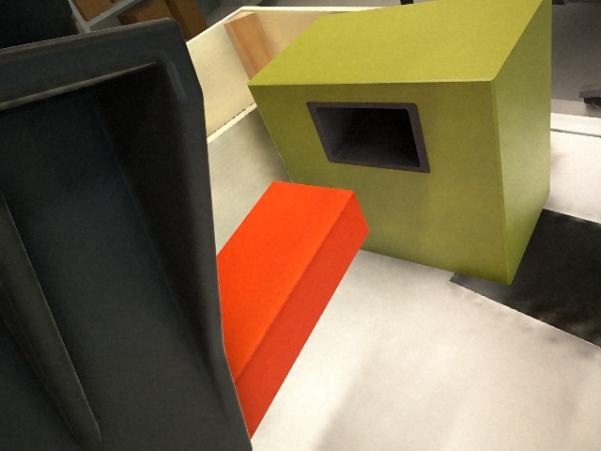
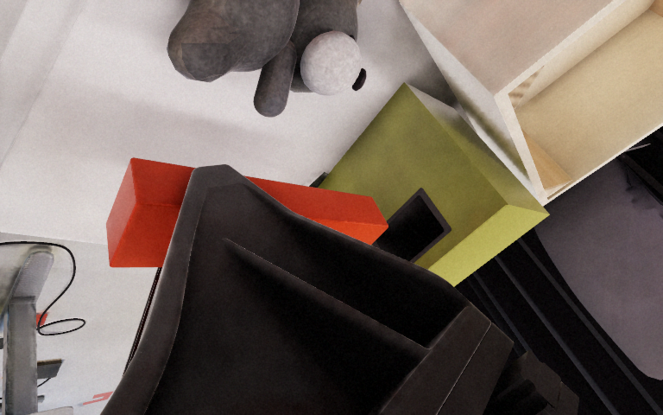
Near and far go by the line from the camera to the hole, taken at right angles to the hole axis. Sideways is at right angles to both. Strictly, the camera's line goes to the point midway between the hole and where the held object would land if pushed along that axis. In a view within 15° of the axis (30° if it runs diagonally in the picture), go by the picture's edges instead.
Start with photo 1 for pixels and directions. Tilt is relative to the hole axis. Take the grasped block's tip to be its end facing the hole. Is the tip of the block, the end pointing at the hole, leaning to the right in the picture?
No
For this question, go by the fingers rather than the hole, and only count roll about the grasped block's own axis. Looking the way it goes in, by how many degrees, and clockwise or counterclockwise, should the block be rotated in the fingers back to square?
It should be rotated 7.2° counterclockwise back to square.
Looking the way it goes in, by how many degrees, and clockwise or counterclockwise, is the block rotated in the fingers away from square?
It's rotated 7.2° clockwise away from square.
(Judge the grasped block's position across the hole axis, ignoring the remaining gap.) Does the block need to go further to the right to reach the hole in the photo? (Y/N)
N
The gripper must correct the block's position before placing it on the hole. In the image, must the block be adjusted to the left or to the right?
To the left
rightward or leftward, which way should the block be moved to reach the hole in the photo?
leftward
